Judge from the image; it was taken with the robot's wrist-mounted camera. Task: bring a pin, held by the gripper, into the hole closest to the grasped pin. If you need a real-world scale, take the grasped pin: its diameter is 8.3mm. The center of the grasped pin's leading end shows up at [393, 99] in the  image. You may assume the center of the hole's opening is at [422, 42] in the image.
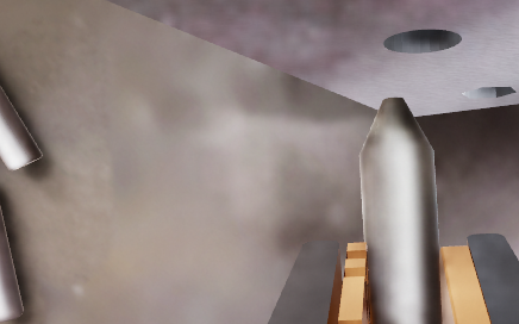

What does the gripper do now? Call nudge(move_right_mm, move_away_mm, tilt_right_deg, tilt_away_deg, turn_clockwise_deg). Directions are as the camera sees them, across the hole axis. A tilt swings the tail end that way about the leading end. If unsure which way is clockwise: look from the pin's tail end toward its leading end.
nudge(3.6, 2.4, -1, 1, 0)
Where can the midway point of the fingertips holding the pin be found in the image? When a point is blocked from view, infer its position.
[405, 302]
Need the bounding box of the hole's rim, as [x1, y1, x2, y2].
[382, 29, 461, 53]
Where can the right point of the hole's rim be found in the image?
[462, 39]
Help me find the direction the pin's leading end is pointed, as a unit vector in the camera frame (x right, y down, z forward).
[-0.06, -1.00, 0.03]
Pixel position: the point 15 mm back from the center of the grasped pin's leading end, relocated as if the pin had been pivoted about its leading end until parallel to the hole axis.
[399, 232]
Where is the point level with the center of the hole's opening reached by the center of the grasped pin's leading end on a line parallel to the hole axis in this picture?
[390, 37]
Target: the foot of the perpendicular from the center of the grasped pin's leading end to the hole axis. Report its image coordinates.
[425, 102]
